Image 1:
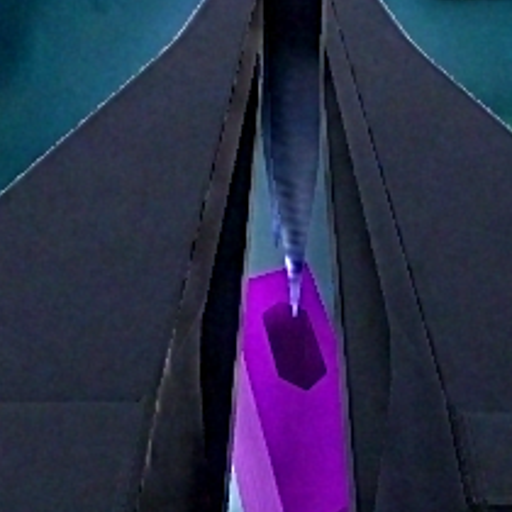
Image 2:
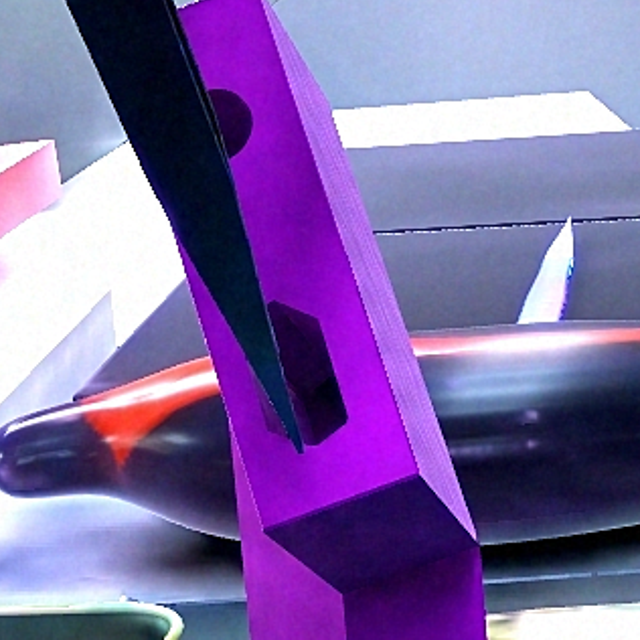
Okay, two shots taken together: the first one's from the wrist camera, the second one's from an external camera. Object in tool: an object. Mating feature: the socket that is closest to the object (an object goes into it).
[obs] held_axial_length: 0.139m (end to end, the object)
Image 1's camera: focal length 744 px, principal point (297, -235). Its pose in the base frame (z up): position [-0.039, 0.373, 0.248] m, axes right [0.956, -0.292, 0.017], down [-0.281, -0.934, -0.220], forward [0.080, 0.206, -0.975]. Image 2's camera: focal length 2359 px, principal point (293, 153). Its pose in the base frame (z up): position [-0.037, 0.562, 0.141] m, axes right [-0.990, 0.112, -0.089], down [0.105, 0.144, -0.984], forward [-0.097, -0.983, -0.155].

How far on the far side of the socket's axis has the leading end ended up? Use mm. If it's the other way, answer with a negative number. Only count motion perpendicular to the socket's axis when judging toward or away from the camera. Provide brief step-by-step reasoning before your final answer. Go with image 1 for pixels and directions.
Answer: Image 1: leading end at (285, 278), socket at (293, 343)
Image 2: leading end at (288, 401), socket at (292, 372)
Let g be the gap along the axis, d the offset away from image 1's camera, and s the offset to the right in image 1
s ≈ -2.2 mm
In image 1 it looks 10.7 mm out along the axis: 0.58 g + 0.81 d + 0.01 s = 10.7
In image 2 it looks -2.1 mm out along the axis: 0.34 g - 0.68 d + 0.65 s = -2.1
Solving: g = 10.1 mm, d = 6.0 mm
=> 6.0
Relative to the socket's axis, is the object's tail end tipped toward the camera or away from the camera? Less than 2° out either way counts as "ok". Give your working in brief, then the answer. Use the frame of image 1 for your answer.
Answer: If it were straight, the object would be seen about 39° from end-on
It's seen about 23° from end-on
Its tail end leans 39 - 23 = 16° toward the camera, so its leading end points away from the camera
=> toward
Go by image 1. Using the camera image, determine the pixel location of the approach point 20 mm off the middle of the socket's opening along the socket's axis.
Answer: (296, 269)
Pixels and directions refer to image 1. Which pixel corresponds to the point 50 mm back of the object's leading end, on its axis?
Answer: (288, 139)
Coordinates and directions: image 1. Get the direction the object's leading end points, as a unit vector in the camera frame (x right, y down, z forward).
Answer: [-0.02, 0.85, 0.53]
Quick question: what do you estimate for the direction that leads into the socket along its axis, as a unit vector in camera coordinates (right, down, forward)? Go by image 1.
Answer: [-0.03, 0.96, 0.29]
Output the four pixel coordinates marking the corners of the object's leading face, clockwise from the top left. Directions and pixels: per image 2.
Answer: (270, 352), (279, 349), (307, 452), (298, 454)
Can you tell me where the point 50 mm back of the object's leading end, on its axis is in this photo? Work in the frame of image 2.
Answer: (182, 145)
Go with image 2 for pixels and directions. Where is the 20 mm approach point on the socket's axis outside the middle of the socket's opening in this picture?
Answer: (251, 327)
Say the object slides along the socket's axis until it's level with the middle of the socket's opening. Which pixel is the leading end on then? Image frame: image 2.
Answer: (308, 422)
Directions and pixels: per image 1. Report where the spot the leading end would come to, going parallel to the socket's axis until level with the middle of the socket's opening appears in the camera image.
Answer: (284, 314)
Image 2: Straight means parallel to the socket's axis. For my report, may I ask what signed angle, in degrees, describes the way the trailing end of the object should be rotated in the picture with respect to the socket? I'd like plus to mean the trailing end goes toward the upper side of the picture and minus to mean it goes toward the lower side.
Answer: -15°
